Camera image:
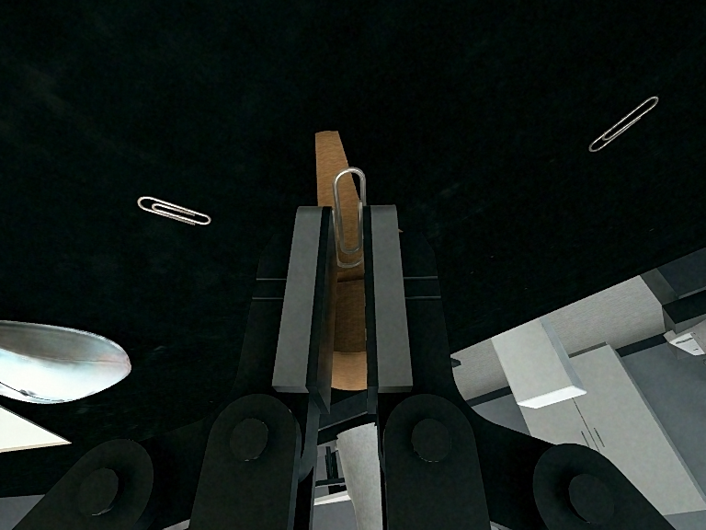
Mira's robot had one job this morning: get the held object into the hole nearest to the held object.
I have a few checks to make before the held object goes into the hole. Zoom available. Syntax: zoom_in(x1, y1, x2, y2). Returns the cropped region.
zoom_in(280, 160, 430, 310)
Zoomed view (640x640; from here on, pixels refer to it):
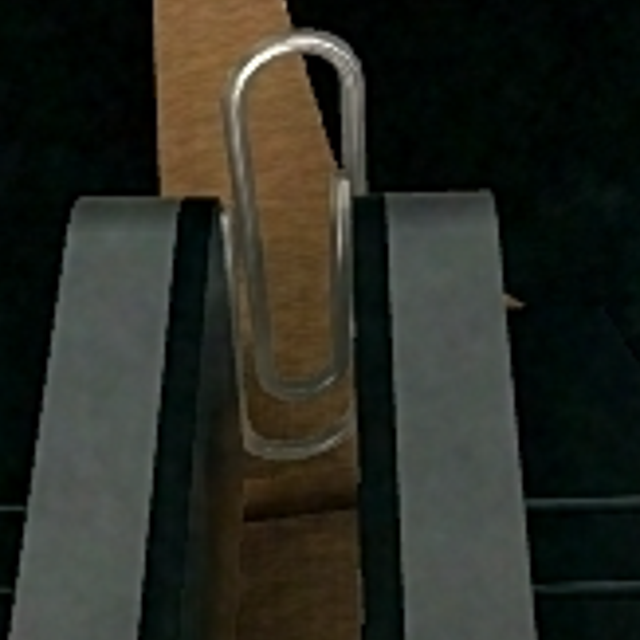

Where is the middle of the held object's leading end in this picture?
[303, 454]

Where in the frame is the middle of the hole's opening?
[303, 494]

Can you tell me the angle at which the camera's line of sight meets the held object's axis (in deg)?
40°

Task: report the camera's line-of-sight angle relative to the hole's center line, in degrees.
33°

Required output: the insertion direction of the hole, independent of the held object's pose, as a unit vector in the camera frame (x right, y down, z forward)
[0.01, 0.57, 0.82]

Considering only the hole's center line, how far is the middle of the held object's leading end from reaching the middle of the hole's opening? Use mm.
8.5 mm

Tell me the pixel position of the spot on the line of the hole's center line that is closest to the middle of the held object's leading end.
[301, 416]

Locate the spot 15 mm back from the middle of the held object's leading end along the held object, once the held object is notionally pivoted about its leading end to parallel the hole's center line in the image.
[299, 287]

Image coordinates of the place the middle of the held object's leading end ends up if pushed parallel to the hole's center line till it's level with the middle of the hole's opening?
[305, 530]

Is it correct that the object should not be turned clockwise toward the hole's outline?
No

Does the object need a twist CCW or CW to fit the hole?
It needs a 7° twist CW.

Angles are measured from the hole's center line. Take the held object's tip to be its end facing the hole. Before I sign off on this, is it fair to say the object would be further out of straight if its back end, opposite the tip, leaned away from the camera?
Yes

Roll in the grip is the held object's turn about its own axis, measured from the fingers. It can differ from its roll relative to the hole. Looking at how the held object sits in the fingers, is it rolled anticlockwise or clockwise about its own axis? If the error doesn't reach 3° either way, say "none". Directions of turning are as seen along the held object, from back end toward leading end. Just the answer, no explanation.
Anticlockwise

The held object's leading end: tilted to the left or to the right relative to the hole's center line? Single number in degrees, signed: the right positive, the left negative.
1

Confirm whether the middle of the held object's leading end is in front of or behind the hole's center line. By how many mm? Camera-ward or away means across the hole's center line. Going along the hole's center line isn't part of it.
In front, 2.8 mm

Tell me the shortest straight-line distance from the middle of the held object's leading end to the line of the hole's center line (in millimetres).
2.8 mm
